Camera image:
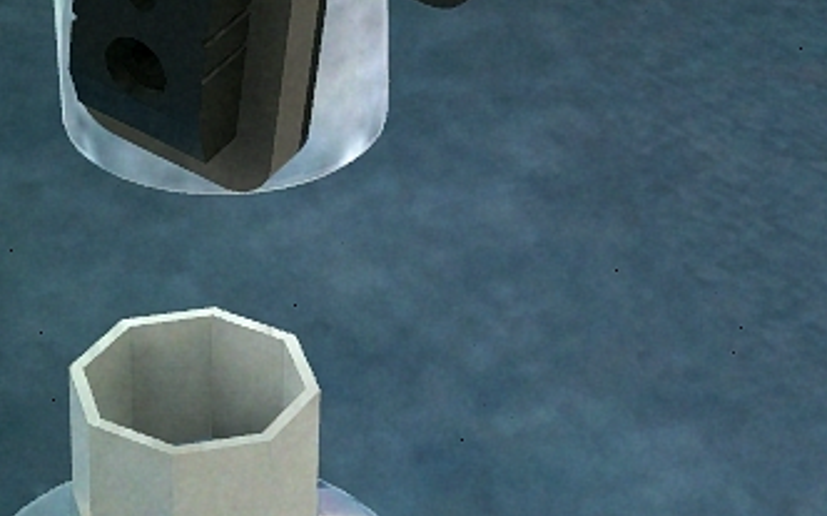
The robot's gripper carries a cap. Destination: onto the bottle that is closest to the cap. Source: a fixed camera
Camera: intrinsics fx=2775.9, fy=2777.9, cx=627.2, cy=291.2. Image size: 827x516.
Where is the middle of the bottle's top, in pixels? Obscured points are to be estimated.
[195, 376]
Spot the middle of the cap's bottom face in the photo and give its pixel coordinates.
[226, 121]
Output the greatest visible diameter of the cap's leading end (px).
322
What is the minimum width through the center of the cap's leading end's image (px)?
150
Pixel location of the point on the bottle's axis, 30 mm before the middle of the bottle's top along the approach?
[197, 146]
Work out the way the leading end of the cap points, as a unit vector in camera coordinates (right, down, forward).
[-0.04, 0.85, 0.52]
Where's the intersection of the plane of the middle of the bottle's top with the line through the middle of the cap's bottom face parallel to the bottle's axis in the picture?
[223, 385]
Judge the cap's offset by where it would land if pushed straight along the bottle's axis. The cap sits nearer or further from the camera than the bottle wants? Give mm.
Nearer, 1.6 mm.
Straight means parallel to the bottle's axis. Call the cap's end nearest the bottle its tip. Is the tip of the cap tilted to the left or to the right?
The tip is tilted to the right.
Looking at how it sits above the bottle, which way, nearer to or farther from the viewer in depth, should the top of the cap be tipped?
Toward the viewer
